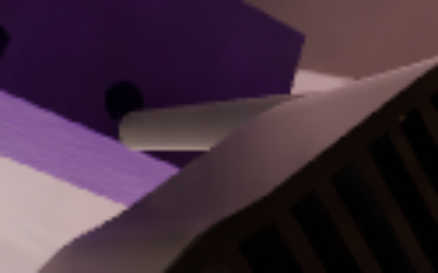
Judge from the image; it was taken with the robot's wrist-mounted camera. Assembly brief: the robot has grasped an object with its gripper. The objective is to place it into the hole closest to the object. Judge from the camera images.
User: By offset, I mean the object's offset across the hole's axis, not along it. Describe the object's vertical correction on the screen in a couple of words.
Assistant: Move it up

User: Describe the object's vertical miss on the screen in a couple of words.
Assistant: Too far down

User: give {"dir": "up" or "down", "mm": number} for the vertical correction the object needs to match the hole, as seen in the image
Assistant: {"dir": "up", "mm": 6.4}

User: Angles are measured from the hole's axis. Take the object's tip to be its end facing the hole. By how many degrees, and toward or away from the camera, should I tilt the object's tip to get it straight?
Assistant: 12.5 degrees, toward the camera.

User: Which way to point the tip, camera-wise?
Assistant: Toward the camera.

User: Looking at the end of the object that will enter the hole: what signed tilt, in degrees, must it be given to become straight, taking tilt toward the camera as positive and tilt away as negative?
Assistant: 12.5°

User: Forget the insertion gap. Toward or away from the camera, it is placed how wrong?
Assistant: Too much toward the camera

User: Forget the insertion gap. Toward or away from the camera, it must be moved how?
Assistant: Away from the camera

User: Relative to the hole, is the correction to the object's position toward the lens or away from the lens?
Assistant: Away from the lens

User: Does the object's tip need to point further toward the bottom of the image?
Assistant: Yes

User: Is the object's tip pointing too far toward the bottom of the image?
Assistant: No

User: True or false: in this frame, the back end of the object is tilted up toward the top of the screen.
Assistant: False
